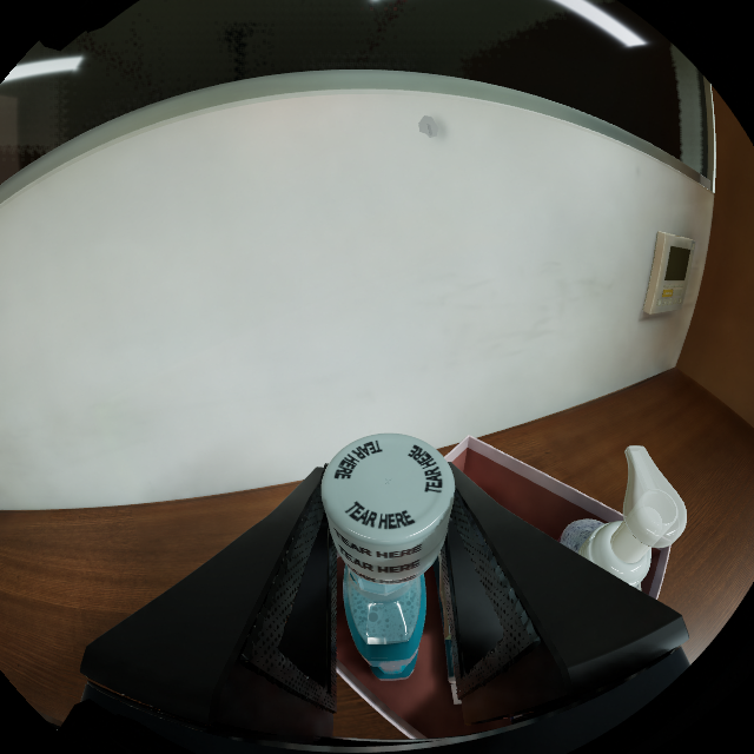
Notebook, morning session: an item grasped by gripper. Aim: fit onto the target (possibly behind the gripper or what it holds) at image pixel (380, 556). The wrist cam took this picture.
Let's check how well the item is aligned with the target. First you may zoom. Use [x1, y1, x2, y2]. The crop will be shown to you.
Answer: [270, 430, 520, 680]
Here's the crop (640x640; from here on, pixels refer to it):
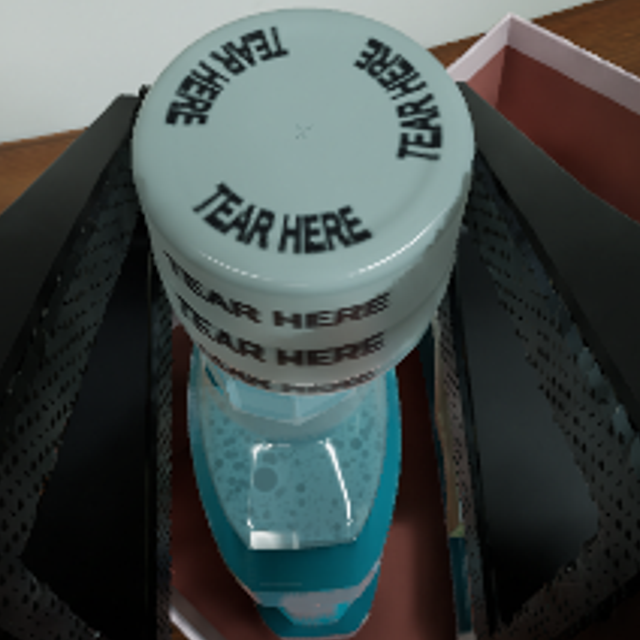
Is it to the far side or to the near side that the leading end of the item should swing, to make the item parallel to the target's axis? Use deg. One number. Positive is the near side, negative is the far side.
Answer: 6
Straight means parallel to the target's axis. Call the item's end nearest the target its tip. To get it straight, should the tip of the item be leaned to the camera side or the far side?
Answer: Lean it 6° to the camera side.
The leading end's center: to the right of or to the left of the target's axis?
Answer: right
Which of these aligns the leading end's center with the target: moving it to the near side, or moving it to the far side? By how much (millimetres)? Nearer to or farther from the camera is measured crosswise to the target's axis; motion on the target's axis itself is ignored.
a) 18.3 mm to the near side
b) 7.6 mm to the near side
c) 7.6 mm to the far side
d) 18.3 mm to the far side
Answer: c
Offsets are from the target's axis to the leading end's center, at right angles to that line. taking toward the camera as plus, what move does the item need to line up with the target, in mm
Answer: -7.6 mm
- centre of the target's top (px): (283, 323)
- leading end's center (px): (306, 274)
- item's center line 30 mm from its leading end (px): (302, 143)
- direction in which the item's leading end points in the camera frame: [0.04, 0.78, 0.62]
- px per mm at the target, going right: 6.7
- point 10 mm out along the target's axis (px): (279, 293)
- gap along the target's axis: 28.5 mm
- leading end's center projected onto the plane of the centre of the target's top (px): (313, 365)
